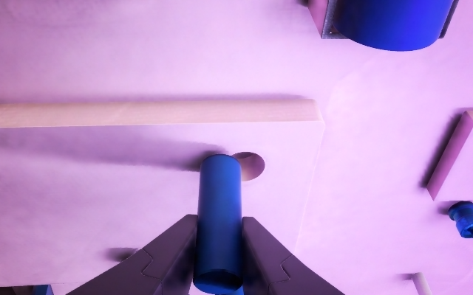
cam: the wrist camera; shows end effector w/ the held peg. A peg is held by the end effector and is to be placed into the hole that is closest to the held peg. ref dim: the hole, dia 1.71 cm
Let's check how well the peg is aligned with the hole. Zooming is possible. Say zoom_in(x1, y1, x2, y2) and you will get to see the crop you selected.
zoom_in(90, 45, 340, 295)
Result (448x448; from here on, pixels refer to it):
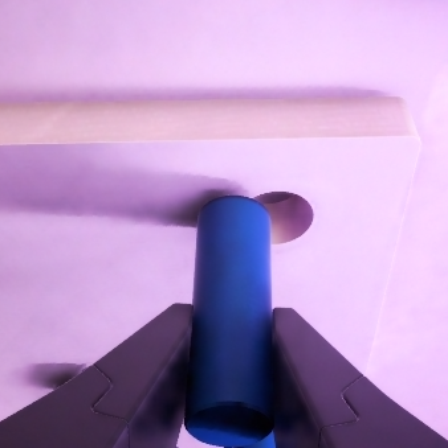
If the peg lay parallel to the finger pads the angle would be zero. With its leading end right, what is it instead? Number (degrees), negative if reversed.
-1
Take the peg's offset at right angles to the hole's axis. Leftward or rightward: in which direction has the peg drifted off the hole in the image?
Leftward
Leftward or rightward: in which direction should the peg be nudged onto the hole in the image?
Rightward
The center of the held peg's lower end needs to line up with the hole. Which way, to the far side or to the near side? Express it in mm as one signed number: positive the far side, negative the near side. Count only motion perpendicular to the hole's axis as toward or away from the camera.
5.4
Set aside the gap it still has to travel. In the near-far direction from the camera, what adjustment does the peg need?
Move it farther from the camera.
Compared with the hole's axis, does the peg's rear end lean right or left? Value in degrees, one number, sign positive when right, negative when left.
-5
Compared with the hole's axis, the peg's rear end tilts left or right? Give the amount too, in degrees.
left, 5 degrees
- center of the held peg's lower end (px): [234, 218]
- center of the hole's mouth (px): [275, 219]
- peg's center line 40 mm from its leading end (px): [230, 379]
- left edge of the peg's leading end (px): [197, 220]
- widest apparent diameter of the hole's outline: 76 px
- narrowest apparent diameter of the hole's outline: 52 px
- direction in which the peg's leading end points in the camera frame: [-0.01, -0.71, 0.71]
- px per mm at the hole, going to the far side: 3.0
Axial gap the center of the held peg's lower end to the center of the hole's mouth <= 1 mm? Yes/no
no
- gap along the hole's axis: 3.6 mm
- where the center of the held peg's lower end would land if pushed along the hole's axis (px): [233, 207]
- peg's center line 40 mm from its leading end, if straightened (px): [248, 375]
